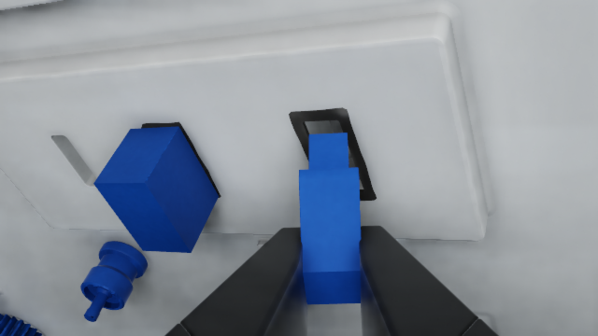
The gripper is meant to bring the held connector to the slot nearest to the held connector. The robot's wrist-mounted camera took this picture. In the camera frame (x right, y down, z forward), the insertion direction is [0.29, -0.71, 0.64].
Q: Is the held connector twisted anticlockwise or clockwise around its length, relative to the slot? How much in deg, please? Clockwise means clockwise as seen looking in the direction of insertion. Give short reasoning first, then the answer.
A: Across its leading end, its midline runs from (311, 169) to (348, 167)
Matched to the slot, that would run from (312, 172) to (347, 164)
So it's rolled about 15° clockwise
So: 15° clockwise
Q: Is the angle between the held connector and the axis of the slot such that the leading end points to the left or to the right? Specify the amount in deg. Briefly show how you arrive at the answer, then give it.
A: Leading end at (330, 168)
20 mm back along its center line: (332, 258)
If it were straight, that would be at (299, 254)
The difference has a component of 32.6 px to the right
At about 6.07 px/mm, that's 32.6 / 6.07 = 5.4 mm
Its tail end leans asin(5.4 / 20) = 16° that way, so its leading end points to the left
So: 16° left
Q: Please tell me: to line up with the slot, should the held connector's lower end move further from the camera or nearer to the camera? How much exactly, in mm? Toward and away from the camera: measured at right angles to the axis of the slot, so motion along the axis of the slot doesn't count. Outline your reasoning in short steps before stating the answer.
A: Leading end at (330, 168), slot at (334, 158)
Gap along the axis ≈ 5.2 mm
Pushed straight in, it lands at (337, 149)
Its miss has a component of 9.6 px nearer to the camera
Scale that way ≈ 3.52 px/mm
Offset = 9.6 / 3.52 = 2.7 mm
So: 2.7 mm further
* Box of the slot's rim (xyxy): [301, 119, 365, 192]
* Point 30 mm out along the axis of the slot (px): (288, 286)
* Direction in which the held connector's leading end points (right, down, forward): [0.01, -0.74, 0.67]
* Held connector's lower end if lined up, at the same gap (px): (327, 177)
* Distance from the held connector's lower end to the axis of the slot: 2.7 mm
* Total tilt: 16°
